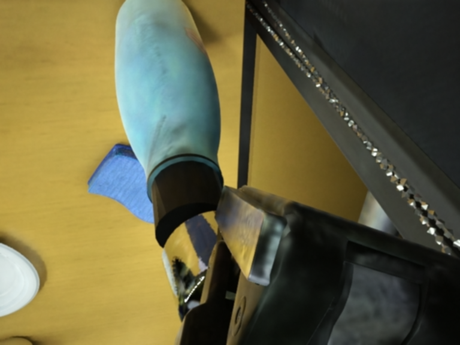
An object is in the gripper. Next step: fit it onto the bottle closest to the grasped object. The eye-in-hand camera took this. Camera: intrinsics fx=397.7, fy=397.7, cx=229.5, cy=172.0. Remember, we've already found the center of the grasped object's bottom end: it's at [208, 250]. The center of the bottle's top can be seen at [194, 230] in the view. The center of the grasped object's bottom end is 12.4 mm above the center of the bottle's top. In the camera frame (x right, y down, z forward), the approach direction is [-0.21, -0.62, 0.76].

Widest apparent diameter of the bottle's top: 78 px
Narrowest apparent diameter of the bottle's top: 52 px
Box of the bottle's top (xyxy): [155, 202, 231, 256]
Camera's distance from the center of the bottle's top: 17.5 cm
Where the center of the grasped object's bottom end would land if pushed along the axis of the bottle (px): [203, 228]
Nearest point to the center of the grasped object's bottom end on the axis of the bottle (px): [198, 253]

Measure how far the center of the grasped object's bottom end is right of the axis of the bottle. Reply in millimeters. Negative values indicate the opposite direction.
4.3

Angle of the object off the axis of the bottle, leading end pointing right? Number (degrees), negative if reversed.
-9

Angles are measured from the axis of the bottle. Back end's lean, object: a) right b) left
a

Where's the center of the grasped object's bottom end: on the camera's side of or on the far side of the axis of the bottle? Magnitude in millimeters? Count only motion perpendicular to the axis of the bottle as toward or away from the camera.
0.5 mm to the camera's side

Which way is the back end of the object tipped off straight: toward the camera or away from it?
The back end is tipped toward the camera.

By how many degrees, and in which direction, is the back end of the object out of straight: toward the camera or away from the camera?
8°, toward the camera
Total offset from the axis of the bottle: 4.3 mm
